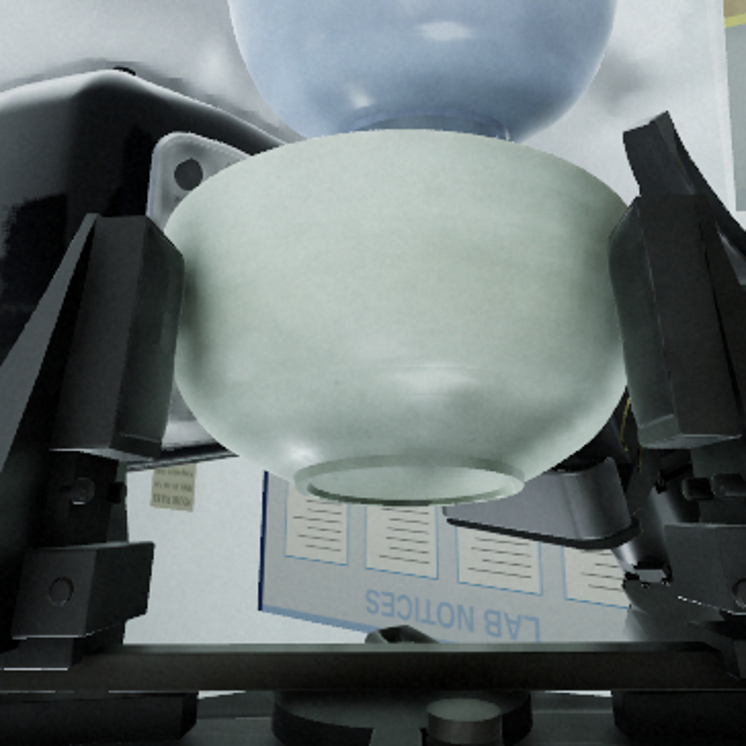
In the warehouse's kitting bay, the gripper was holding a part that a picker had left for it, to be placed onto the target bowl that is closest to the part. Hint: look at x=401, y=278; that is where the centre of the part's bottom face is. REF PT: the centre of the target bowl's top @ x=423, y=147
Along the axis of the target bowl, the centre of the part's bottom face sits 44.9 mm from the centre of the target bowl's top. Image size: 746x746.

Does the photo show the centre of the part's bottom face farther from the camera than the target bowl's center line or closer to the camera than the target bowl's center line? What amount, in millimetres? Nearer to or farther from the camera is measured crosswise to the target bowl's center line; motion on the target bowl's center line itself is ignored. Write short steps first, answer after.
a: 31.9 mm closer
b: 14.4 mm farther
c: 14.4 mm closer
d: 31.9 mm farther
Leading end at x=401, y=278, target bowl at x=423, y=147
Gap along the axis ≈ 44.9 mm
Pushed straight on, it lands at x=400, y=131
Its miss has a component of 16.6 px closer to the camera
Scale that way ≈ 1.15 px/mm
Offset = 16.6 / 1.15 = 14.4 mm
So: c

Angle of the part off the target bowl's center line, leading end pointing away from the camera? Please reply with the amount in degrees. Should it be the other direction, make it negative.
19

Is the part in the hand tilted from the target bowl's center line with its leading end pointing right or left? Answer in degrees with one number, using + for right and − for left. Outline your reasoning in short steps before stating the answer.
Leading end at x=401, y=278
50 mm back along its center line: x=405, y=460
If it were straight, that would be at x=403, y=463
The difference has a component of 3.0 px right
At about 3.9 px/mm, that's 3.0 / 3.9 = 0.8 mm
Its back end leans asin(0.8 / 50) = 1° that way, so its leading end points left
So: -1
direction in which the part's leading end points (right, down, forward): [-0.01, -0.84, 0.54]
